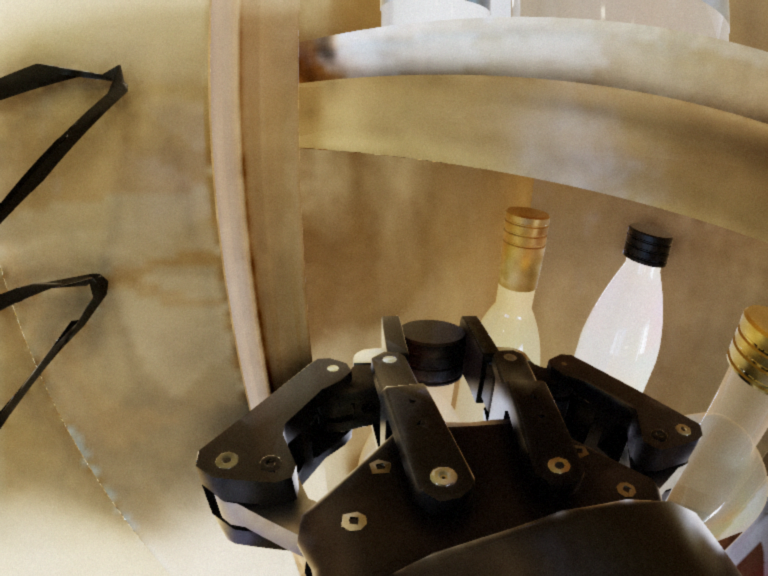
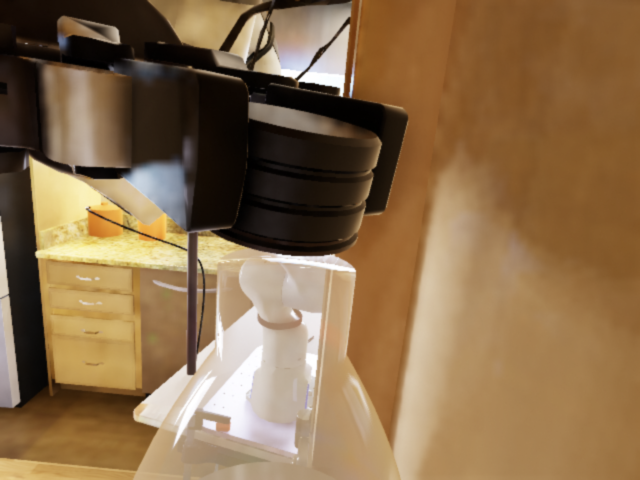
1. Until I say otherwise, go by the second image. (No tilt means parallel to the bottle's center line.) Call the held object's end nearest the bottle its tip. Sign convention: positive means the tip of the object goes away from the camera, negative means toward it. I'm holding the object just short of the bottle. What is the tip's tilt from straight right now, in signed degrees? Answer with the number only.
8.5
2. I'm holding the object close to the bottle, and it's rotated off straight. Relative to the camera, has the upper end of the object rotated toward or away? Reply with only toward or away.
toward
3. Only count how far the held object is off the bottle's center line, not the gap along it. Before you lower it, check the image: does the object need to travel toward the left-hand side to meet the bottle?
No
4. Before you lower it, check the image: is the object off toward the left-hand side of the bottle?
Yes
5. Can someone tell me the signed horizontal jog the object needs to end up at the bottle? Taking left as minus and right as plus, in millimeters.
+2.2 mm
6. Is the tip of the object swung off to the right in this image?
No.
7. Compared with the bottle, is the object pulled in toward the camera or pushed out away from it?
Pushed out
